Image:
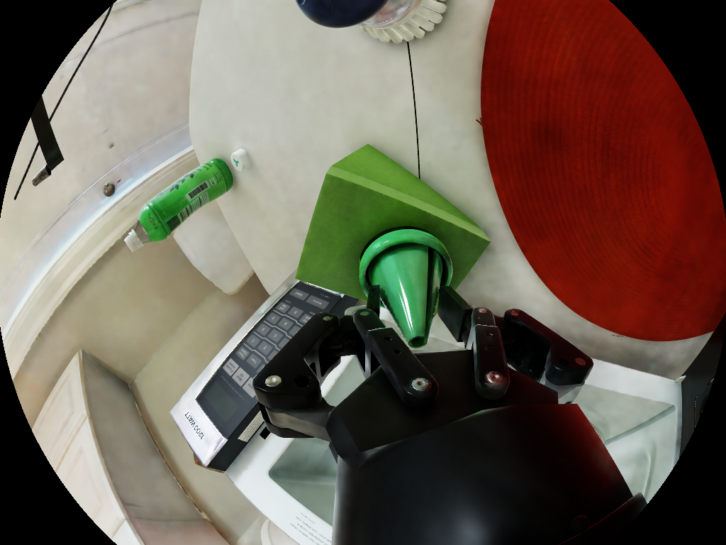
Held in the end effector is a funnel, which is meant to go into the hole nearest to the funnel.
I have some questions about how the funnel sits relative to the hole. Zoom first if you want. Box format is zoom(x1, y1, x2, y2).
zoom(300, 160, 500, 360)
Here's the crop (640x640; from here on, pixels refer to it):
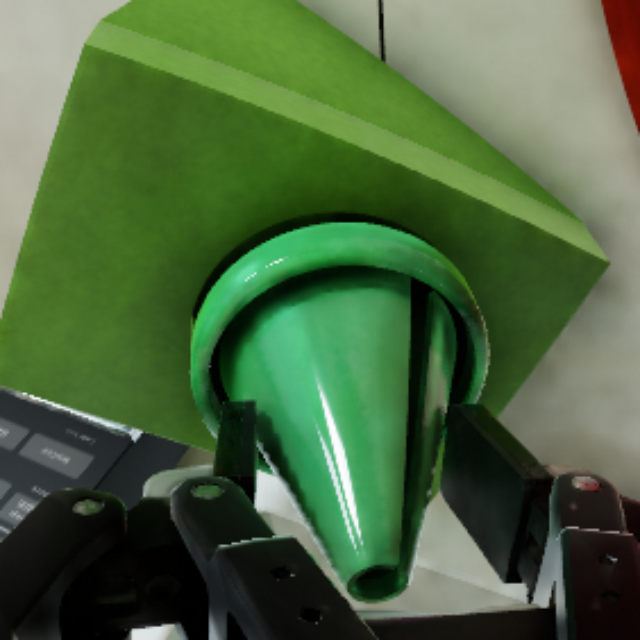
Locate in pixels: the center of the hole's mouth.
[331, 338]
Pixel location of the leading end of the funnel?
[337, 352]
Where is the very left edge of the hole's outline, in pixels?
[193, 359]
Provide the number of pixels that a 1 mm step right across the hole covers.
4.0
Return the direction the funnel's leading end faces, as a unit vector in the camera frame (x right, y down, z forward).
[0.02, -0.59, 0.80]
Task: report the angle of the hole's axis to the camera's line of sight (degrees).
36 degrees
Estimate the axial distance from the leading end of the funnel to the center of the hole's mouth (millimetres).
10.6 mm
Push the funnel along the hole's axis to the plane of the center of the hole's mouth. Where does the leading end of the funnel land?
[333, 327]
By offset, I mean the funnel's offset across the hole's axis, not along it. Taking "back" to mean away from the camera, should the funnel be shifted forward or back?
back
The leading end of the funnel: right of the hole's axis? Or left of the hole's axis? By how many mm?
right, 1.1 mm
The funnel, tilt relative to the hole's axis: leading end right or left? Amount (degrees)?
left, 1 degree
